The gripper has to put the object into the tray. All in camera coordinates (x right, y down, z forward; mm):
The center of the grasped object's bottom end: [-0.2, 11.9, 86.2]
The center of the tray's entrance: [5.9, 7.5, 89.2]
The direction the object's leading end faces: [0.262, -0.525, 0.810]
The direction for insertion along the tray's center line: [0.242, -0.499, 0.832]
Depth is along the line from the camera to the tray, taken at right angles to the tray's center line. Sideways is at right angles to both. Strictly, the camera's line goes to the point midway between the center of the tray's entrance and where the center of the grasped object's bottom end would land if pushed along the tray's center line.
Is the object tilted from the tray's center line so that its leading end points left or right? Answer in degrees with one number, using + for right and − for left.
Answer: 1
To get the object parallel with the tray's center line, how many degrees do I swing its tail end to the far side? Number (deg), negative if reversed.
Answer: -2
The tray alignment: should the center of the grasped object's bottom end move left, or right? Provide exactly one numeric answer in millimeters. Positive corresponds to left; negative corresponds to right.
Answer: -4.0
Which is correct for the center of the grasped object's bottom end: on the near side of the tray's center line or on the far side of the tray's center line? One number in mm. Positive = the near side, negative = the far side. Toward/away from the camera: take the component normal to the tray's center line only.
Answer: -3.5
